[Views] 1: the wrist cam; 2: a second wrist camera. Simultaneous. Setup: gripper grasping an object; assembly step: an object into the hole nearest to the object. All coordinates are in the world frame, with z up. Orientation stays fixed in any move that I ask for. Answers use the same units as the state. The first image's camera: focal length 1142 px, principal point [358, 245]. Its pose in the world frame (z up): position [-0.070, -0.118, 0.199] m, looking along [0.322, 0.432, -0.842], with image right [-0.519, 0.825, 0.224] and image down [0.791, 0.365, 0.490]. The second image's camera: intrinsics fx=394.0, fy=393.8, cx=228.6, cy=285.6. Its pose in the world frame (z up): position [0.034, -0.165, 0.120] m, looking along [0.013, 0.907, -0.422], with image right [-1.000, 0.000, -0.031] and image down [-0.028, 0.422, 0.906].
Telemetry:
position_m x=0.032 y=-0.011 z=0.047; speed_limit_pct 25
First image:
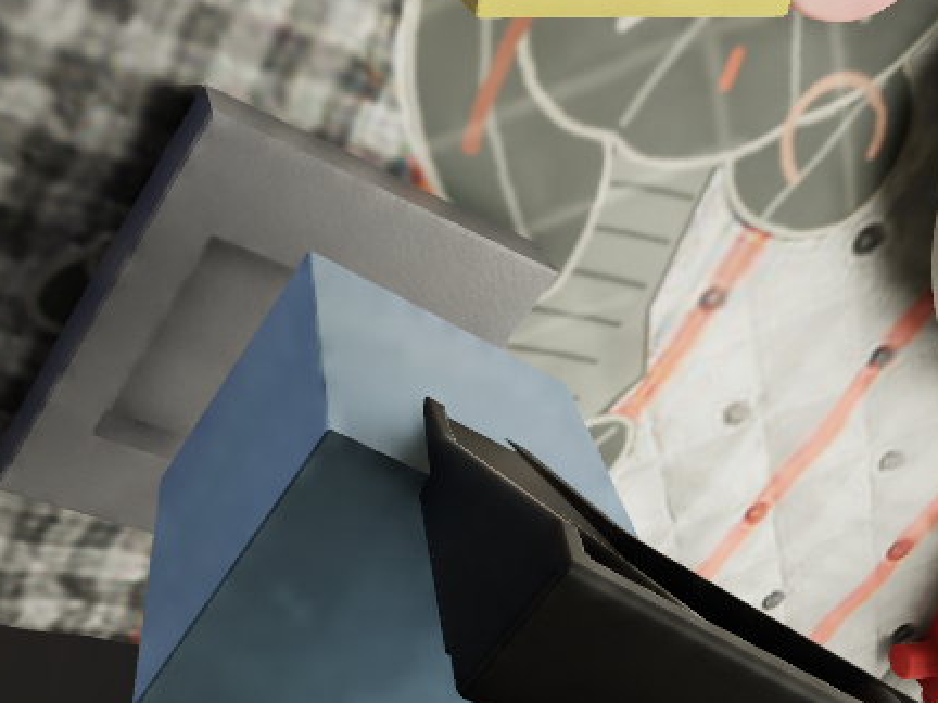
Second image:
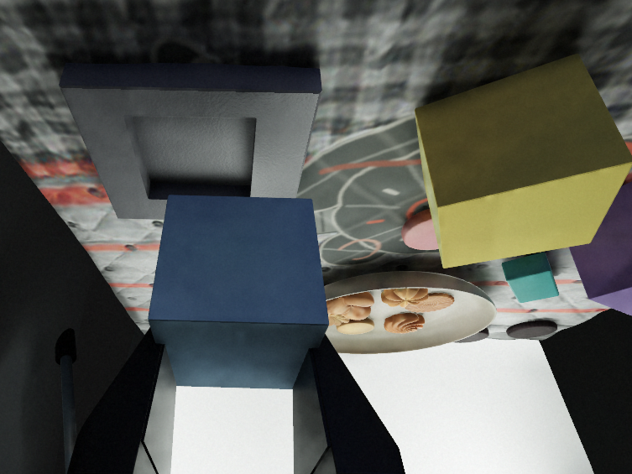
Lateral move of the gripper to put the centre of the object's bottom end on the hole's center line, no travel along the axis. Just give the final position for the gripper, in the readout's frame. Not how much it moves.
x=0.055 y=-0.013 z=0.047
